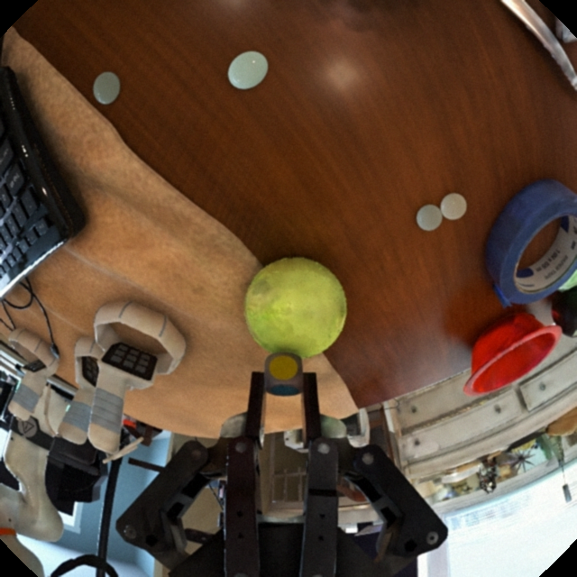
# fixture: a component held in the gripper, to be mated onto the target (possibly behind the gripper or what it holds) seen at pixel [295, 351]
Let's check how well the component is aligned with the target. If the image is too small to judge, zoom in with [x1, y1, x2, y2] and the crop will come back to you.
[240, 320, 340, 420]
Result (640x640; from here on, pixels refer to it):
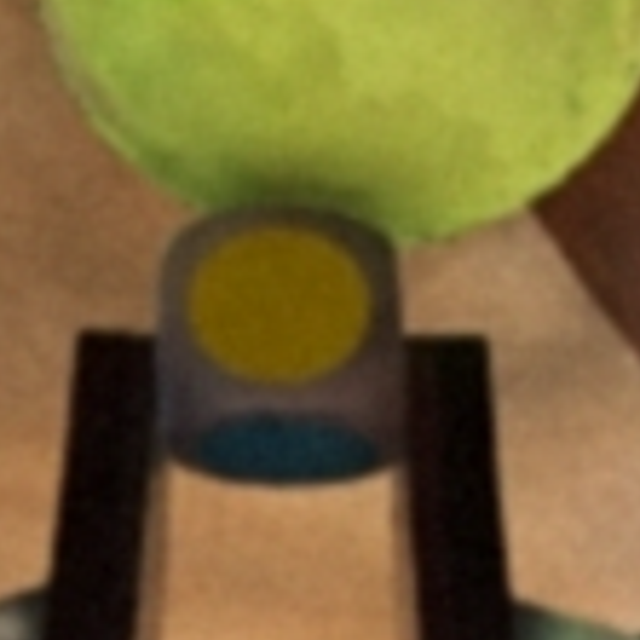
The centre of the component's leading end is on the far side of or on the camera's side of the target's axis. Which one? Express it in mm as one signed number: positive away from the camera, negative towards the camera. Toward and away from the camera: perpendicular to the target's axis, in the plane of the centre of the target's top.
4
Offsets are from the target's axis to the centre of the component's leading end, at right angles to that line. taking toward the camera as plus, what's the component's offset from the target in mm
-4 mm
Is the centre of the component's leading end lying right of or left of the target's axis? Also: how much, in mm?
Left, 7 mm
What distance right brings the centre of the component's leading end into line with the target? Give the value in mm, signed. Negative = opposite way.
7
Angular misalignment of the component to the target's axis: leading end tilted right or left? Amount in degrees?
0°
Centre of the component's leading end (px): (281, 253)
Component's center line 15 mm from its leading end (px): (281, 408)
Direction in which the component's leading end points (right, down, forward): [0.00, -0.73, 0.69]
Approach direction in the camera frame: [0.00, -0.69, 0.73]
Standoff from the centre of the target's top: 3 mm
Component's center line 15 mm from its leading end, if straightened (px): (279, 404)
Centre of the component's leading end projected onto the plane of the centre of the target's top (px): (282, 224)
